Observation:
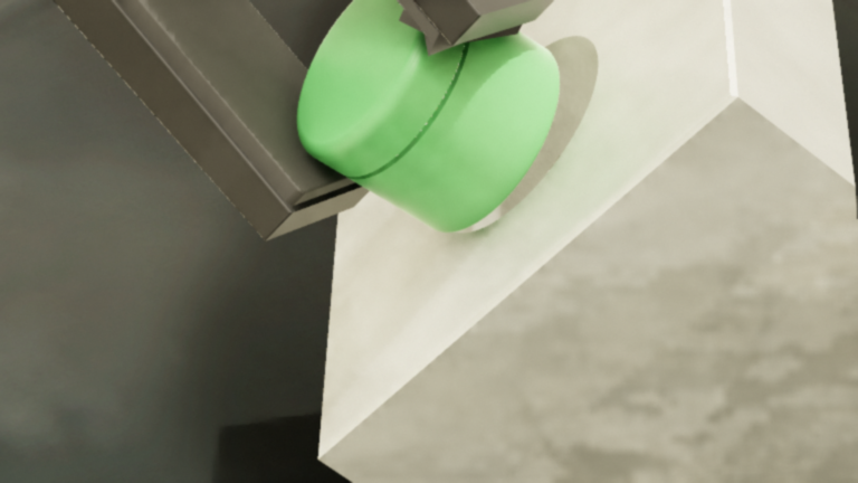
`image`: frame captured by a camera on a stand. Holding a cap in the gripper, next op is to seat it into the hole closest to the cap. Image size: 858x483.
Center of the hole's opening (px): [518, 133]
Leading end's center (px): [490, 139]
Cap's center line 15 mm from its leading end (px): [414, 91]
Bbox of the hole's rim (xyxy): [441, 35, 598, 232]
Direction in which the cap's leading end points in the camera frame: [0.76, 0.46, 0.46]
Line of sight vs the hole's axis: 67 deg
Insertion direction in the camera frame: [0.75, 0.53, 0.39]
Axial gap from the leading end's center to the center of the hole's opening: 3 mm
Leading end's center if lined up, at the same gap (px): [502, 122]
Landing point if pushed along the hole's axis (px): [505, 150]
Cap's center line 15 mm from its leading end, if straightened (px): [415, 84]
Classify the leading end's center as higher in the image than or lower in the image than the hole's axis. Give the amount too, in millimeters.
3 mm lower
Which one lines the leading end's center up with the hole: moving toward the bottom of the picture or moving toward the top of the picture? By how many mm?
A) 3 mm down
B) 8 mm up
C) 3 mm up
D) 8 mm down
C
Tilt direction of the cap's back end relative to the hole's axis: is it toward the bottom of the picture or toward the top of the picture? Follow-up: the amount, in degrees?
4 deg down
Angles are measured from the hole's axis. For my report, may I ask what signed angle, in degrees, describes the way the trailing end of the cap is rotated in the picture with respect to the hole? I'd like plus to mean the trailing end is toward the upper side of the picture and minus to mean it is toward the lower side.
-4°
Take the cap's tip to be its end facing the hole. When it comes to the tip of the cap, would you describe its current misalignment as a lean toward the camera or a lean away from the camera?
Away
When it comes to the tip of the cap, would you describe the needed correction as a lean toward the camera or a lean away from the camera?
Toward
